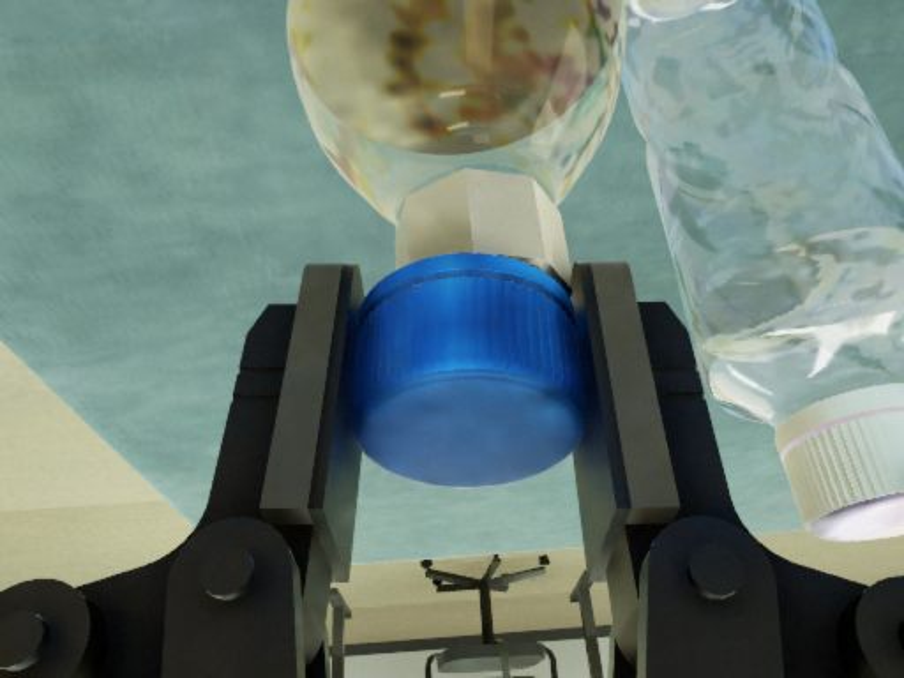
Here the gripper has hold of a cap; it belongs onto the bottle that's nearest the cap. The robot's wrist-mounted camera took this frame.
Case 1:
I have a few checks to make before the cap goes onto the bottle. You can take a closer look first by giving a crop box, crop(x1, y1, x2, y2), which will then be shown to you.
crop(300, 120, 710, 530)
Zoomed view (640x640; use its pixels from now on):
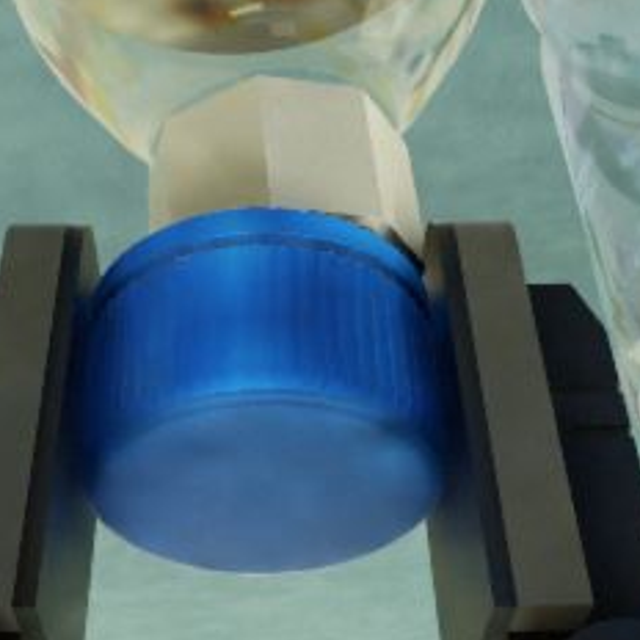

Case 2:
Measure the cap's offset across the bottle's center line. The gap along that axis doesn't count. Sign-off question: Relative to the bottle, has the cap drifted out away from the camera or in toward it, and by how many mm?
Out away from the camera, 1.1 mm

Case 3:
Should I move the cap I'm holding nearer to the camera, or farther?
I should move it nearer.

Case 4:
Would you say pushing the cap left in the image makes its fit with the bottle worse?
Yes

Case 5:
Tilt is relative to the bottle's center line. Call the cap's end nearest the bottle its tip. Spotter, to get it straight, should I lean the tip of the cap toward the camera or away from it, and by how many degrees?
Toward the camera, 7.0°

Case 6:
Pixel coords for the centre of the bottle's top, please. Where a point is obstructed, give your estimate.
x=288, y=291

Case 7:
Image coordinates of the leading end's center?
x=259, y=325

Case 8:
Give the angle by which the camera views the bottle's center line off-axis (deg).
56.5°

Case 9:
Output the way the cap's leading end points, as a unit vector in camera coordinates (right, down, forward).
[-0.01, -0.79, 0.62]

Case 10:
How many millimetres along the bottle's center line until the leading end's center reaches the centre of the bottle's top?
2.5 mm

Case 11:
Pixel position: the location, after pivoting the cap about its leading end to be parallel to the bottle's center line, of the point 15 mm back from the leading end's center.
x=273, y=476

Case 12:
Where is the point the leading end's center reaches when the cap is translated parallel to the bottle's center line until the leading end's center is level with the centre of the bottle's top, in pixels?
x=257, y=301

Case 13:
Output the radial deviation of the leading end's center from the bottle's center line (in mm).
3.2 mm
